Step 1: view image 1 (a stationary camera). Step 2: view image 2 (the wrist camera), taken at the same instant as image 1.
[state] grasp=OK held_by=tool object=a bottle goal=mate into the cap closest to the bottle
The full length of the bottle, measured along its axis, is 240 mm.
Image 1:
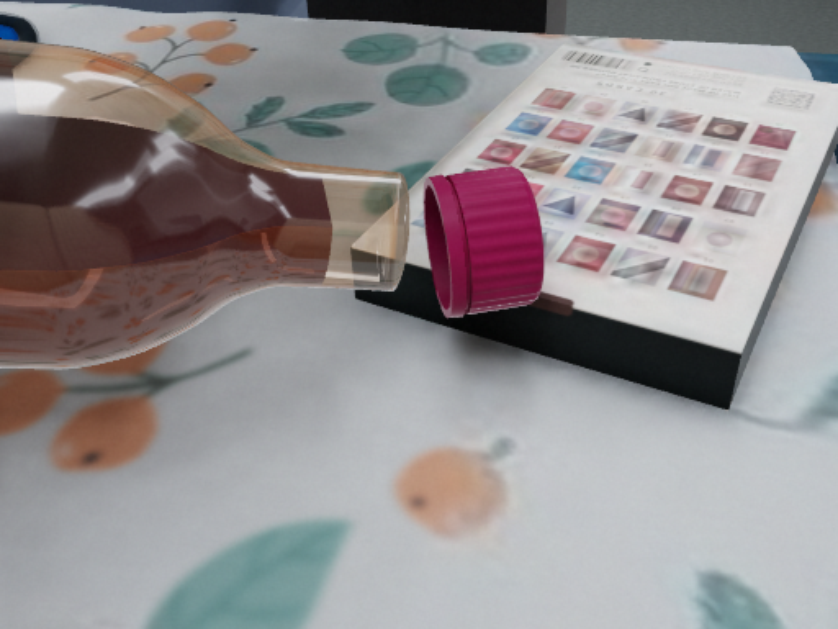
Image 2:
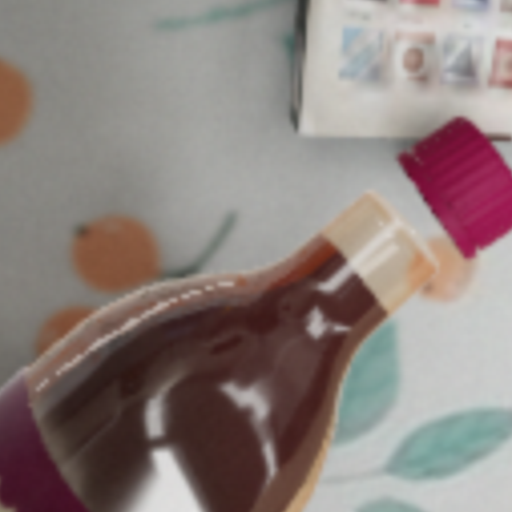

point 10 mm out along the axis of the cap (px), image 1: (392, 255)
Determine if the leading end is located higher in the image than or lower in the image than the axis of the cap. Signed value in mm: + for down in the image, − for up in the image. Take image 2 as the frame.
0.2
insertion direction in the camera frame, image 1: [0.98, -0.16, 0.12]
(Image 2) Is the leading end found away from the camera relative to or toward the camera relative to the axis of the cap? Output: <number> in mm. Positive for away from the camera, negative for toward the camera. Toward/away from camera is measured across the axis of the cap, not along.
-4.8
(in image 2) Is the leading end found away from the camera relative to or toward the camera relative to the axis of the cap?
toward
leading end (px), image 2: (402, 230)
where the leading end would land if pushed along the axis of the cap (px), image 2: (432, 209)
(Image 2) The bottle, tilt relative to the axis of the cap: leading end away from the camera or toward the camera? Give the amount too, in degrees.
13 deg away
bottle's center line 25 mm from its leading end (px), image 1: (277, 223)
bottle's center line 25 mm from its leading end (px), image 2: (323, 303)
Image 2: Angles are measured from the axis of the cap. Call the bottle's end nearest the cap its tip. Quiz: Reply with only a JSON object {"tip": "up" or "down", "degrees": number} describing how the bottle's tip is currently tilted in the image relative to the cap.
{"tip": "up", "degrees": 7}
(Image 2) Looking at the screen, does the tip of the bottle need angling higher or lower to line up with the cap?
Lower
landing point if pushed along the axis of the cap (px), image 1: (434, 225)
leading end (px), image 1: (395, 231)
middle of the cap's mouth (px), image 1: (437, 248)
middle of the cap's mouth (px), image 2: (431, 208)
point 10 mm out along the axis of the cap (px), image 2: (398, 232)
